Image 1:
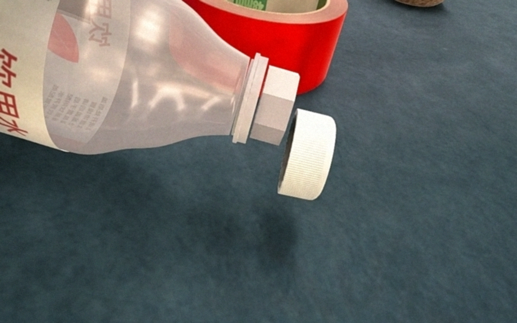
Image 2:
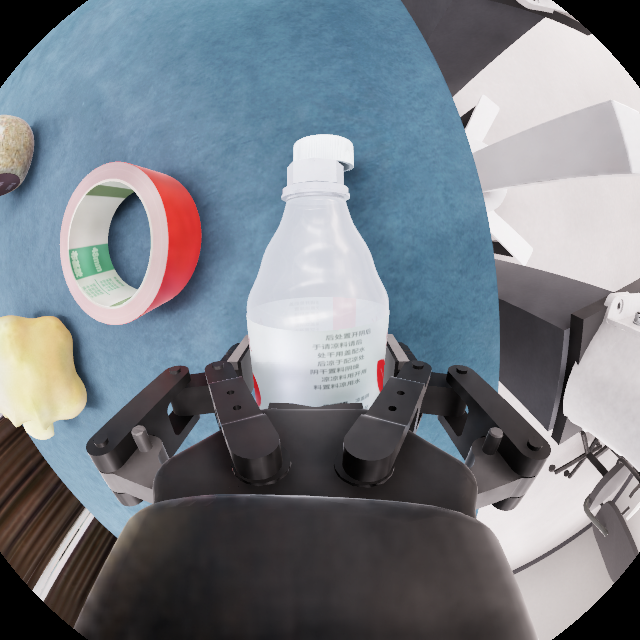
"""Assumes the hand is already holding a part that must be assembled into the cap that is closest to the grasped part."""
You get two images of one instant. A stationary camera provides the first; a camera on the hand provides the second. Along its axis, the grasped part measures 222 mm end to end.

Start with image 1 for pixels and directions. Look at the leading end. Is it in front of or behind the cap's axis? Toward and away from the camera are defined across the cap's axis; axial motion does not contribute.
In front

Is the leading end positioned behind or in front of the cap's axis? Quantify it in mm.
5 mm in front

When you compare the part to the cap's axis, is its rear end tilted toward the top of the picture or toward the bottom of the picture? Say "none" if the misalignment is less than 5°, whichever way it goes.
none

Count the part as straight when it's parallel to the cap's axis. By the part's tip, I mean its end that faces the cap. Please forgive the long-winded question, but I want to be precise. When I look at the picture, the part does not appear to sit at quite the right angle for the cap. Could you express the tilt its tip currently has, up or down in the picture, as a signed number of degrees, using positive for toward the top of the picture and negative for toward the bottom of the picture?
-3°

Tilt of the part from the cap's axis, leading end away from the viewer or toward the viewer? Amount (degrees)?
2° away

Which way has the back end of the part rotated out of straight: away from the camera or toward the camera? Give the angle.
Toward the camera, 2°

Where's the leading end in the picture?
(288, 109)

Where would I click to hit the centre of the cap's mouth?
(287, 151)

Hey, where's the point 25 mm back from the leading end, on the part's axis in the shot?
(219, 90)

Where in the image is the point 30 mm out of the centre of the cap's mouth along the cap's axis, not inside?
(207, 133)

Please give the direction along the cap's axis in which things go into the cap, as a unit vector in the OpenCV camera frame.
[0.98, 0.22, 0.01]

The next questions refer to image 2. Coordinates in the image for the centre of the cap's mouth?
(323, 167)

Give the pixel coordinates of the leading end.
(315, 166)

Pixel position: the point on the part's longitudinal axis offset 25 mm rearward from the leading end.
(315, 216)

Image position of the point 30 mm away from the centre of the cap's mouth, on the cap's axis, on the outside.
(324, 221)

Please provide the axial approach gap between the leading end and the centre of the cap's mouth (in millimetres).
3

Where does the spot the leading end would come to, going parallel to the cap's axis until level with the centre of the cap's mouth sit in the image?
(315, 160)

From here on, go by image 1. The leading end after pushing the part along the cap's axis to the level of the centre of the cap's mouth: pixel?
(297, 111)

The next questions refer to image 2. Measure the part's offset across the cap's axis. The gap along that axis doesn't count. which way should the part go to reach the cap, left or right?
right
